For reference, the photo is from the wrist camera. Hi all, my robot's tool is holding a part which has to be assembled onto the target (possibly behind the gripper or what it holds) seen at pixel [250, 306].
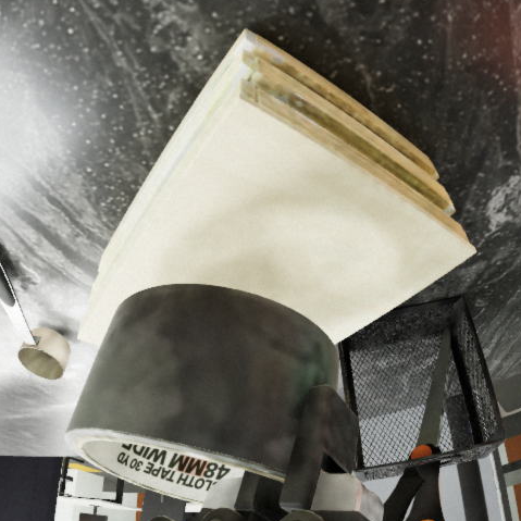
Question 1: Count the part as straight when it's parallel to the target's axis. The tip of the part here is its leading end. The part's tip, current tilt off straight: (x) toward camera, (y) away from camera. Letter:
y
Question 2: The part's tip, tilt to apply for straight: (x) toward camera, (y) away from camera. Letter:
x
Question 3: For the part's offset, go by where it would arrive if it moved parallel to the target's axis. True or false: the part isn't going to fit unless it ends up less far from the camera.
False
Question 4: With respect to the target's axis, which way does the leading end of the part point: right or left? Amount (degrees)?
Right, 10.5 degrees
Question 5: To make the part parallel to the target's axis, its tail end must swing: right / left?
Right
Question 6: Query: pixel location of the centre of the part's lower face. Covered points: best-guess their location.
(222, 357)
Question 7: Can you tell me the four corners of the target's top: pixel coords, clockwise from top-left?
(240, 93), (478, 252), (255, 390), (75, 339)
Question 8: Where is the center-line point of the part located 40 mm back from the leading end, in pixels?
(198, 457)
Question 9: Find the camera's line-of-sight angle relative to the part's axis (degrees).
61.4 degrees
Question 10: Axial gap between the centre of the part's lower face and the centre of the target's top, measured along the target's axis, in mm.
25.9 mm
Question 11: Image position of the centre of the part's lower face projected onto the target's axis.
(251, 362)
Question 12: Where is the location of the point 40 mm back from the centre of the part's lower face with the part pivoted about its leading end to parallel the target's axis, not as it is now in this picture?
(220, 461)
